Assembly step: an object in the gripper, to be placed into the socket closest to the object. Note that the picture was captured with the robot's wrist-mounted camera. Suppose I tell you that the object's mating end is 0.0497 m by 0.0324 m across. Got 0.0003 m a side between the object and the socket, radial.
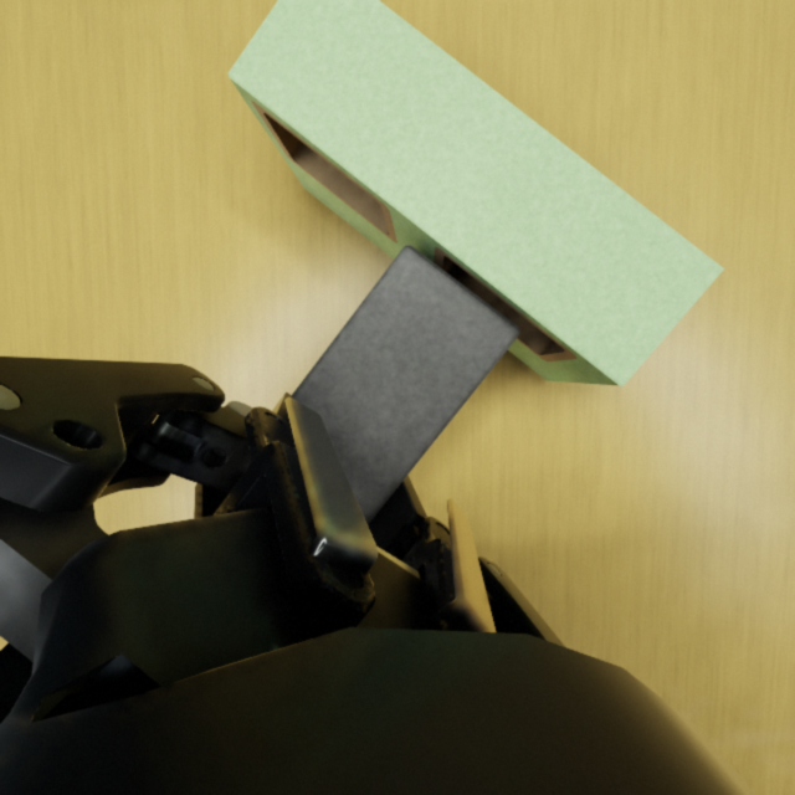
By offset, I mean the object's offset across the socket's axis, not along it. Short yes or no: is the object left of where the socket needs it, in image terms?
Yes
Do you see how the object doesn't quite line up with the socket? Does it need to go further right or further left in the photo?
It needs to go further right.
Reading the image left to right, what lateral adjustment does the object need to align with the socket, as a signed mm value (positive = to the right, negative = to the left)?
+13.9 mm
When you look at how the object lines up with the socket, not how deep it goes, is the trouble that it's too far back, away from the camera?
Yes
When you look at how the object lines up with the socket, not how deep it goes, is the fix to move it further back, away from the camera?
No
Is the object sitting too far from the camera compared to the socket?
Yes
